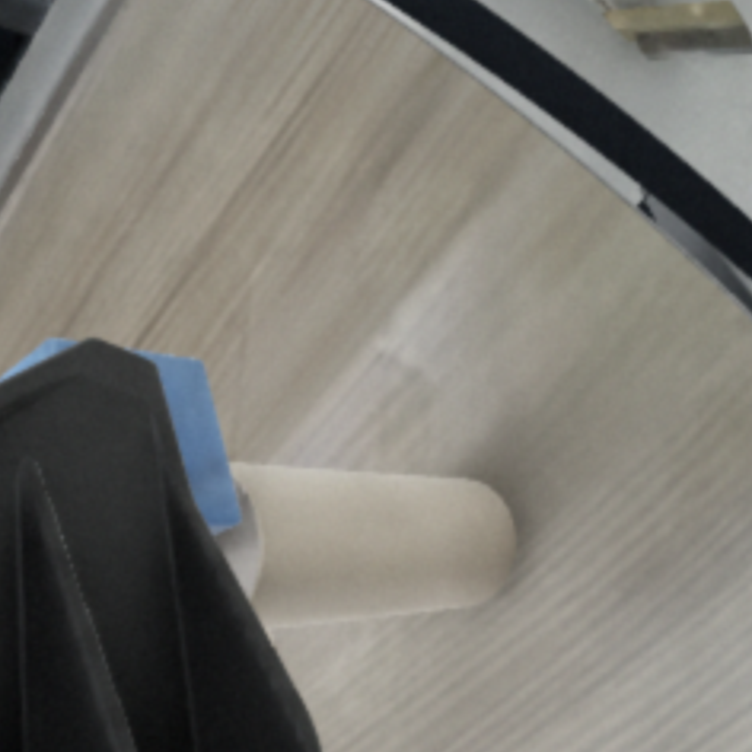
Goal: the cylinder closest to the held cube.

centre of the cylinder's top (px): [195, 547]
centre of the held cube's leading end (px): [162, 472]
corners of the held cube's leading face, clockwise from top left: [93, 429], [203, 356], [244, 522], [122, 579]
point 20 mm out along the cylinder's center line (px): [104, 548]
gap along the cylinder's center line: 11 mm
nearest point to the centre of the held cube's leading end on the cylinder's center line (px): [145, 548]
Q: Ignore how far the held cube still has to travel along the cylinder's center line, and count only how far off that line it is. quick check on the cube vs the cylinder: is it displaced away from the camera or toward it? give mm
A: toward the camera, 3 mm
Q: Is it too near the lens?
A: Yes
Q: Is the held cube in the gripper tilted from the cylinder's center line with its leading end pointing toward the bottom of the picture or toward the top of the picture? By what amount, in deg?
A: 0°
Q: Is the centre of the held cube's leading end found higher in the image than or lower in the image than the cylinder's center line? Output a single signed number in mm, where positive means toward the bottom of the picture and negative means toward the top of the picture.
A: -12
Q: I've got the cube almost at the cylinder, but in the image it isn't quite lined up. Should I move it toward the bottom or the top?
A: bottom
